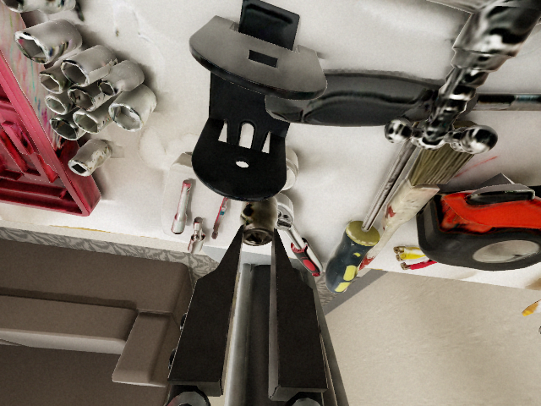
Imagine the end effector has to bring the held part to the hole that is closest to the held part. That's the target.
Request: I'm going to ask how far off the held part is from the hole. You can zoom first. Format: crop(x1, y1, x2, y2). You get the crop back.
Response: crop(180, 120, 320, 260)
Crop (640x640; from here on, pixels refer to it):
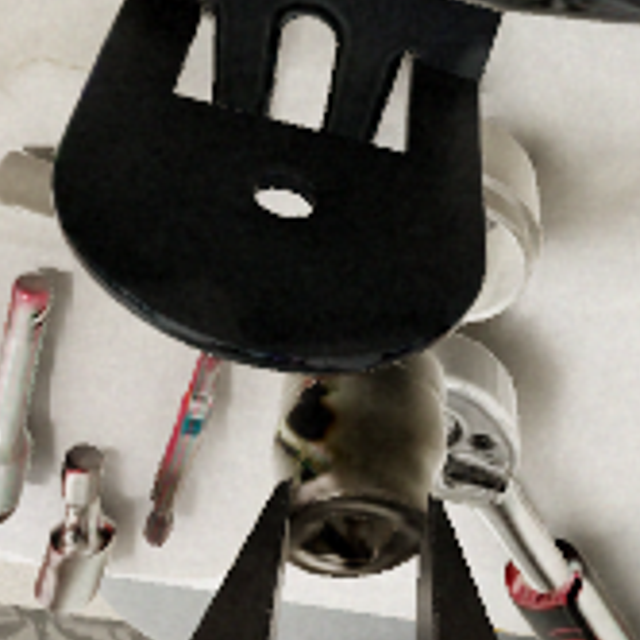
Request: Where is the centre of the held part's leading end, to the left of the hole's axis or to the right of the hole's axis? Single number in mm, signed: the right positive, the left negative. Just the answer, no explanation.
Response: -11
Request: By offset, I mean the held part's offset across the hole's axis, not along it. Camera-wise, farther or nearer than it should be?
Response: Nearer
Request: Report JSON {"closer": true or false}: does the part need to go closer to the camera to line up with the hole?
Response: {"closer": false}
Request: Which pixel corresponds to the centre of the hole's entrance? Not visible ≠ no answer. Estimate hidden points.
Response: (450, 265)
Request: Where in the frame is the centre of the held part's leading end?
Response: (363, 385)
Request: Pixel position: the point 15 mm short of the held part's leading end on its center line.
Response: (355, 487)
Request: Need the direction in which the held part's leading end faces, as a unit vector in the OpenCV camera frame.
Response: [0.02, -0.74, 0.67]
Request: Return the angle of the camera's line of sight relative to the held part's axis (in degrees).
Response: 48
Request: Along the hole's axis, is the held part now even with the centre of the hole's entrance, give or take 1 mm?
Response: No
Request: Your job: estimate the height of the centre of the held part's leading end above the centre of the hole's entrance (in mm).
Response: 29
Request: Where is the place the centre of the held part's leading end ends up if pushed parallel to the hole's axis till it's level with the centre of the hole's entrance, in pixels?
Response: (377, 229)
